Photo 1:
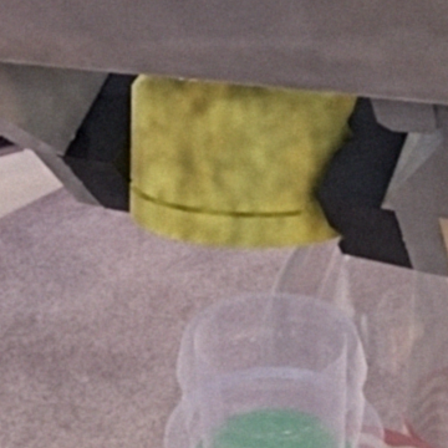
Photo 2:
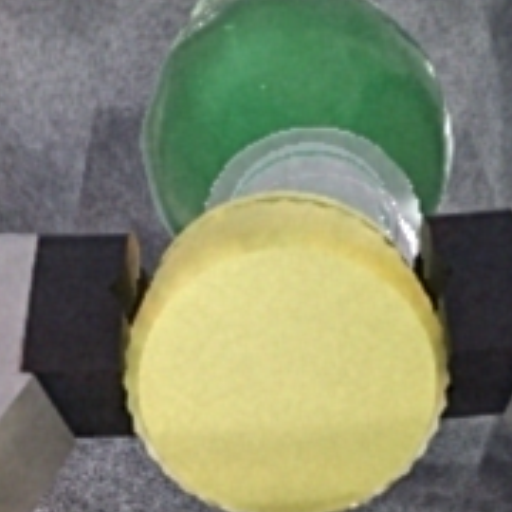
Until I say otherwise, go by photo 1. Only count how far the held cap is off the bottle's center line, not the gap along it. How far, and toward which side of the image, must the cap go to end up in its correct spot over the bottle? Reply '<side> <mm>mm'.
right 3.0mm
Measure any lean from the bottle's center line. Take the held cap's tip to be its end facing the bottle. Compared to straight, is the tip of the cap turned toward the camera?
Yes
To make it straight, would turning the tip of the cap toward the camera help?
No
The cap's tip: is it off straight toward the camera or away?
Toward, by 8.7°.
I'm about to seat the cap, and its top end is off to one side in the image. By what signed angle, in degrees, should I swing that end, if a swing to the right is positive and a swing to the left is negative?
-4.8°
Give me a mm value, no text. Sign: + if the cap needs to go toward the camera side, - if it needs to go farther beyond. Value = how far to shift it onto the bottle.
5.1
